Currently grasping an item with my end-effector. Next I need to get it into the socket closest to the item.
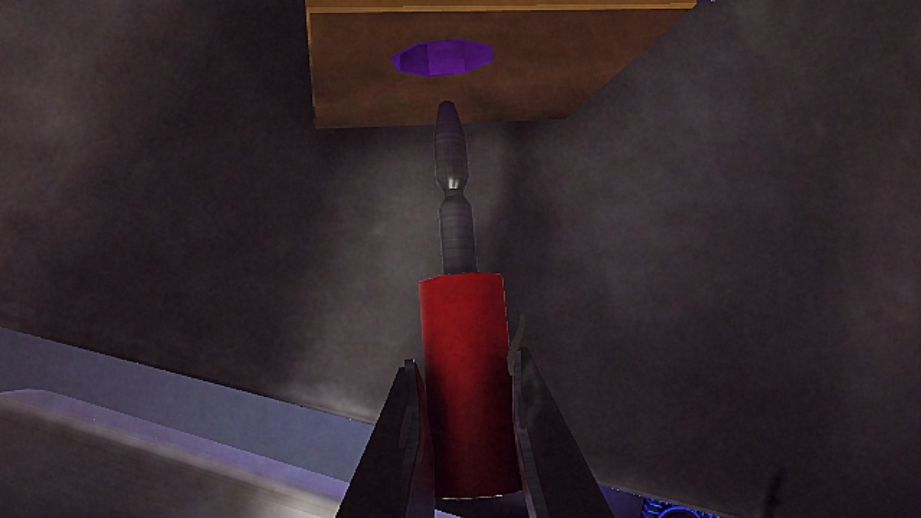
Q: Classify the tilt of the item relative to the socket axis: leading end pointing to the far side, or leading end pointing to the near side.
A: far side

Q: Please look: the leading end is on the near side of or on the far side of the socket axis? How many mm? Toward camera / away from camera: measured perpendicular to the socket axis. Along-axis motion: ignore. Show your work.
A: Leading end at (446, 102), socket at (442, 58)
Gap along the axis ≈ 5.3 mm
Pushed straight in, it lands at (443, 74)
Its miss has a component of 15.3 px to the far side
Scale that way ≈ 1.92 px/mm
Offset = 15.3 / 1.92 = 8.0 mm
So: far side, 8.0 mm

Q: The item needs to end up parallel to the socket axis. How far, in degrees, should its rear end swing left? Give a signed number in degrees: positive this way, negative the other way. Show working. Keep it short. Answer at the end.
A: Leading end at (446, 102)
50 mm back along its center line: (470, 386)
If it were straight, that would be at (471, 384)
The difference has a component of 0.9 px left
At about 5.9 px/mm, that's 0.9 / 5.9 = 0.2 mm
Its rear end leans asin(0.2 / 50) = 0° that way
So: 0
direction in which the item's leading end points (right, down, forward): [-0.08, -0.98, 0.20]
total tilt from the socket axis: 7°
